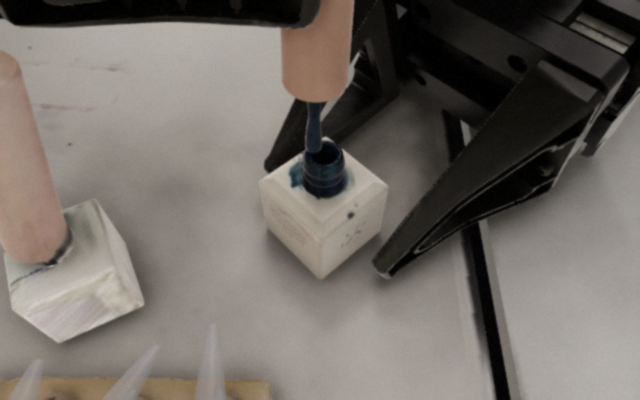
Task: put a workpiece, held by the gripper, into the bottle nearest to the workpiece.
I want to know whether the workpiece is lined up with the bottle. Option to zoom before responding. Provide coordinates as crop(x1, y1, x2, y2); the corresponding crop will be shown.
crop(240, 60, 400, 220)
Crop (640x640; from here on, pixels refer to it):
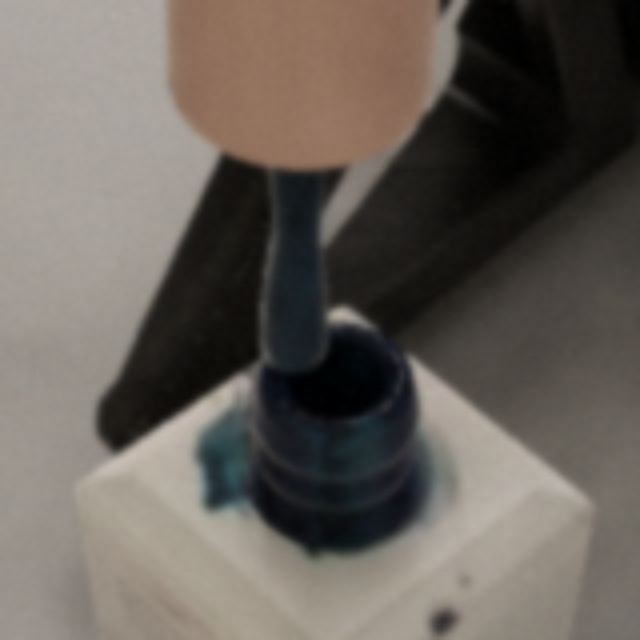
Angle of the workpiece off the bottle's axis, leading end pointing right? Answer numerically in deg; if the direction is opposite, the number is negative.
-1
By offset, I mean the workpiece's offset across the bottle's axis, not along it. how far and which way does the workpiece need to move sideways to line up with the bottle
3.0 mm right
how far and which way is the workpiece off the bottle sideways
3.0 mm left
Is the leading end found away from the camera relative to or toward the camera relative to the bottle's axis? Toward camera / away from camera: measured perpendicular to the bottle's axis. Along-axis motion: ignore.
Toward
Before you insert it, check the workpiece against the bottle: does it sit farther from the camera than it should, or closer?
Closer
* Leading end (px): [293, 359]
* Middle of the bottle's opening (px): [336, 373]
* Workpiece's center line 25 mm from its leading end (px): [300, 79]
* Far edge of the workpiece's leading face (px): [293, 335]
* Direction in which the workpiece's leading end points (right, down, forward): [-0.03, 0.57, 0.82]
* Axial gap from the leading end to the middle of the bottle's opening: 4.1 mm
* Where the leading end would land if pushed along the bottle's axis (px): [293, 397]
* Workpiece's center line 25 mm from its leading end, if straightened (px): [289, 75]
